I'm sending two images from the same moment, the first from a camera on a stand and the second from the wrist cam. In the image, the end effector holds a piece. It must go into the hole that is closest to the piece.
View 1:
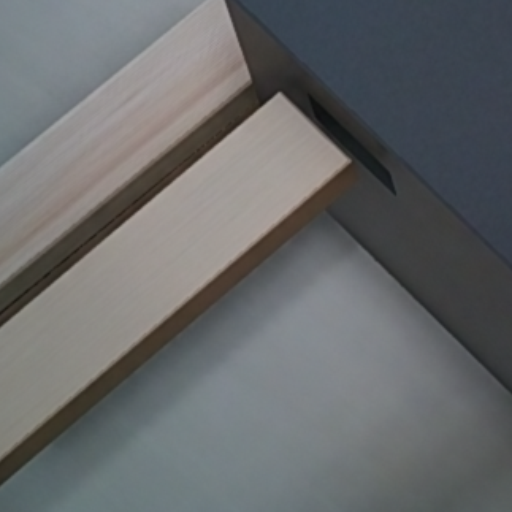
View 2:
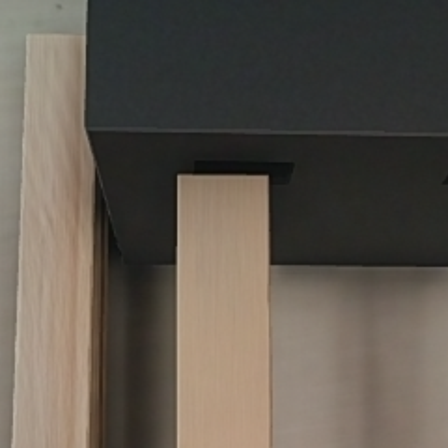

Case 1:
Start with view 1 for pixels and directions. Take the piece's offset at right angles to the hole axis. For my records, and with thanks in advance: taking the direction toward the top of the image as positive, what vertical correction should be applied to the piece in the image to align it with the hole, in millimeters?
-4 mm
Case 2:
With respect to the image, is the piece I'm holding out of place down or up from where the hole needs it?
up
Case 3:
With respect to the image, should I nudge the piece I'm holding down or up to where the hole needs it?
down
